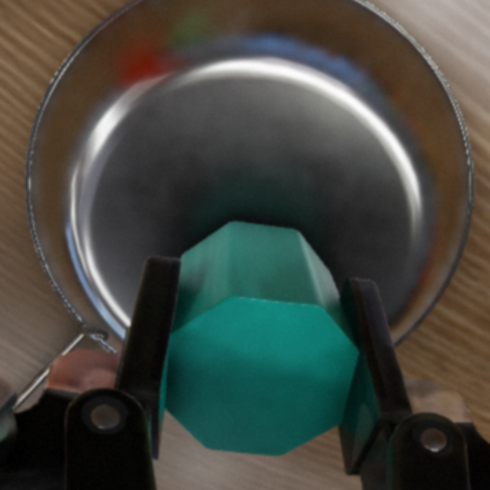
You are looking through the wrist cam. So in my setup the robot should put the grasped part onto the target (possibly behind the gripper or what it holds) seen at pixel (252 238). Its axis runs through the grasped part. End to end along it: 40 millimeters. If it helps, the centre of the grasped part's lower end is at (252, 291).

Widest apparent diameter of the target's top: 353 px
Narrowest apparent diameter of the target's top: 329 px
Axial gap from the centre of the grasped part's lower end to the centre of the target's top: 3 mm
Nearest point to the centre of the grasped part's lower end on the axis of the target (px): (252, 242)
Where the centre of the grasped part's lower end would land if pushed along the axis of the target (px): (252, 286)
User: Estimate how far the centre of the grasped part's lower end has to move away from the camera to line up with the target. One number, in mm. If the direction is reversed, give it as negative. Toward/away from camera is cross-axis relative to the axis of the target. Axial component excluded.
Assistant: -14
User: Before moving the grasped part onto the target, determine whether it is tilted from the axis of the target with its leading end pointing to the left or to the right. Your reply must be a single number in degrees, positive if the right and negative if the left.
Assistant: -1
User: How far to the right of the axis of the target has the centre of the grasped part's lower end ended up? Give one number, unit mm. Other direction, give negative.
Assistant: -1
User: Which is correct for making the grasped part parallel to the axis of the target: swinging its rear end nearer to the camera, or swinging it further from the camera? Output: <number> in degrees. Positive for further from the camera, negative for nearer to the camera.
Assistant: 0
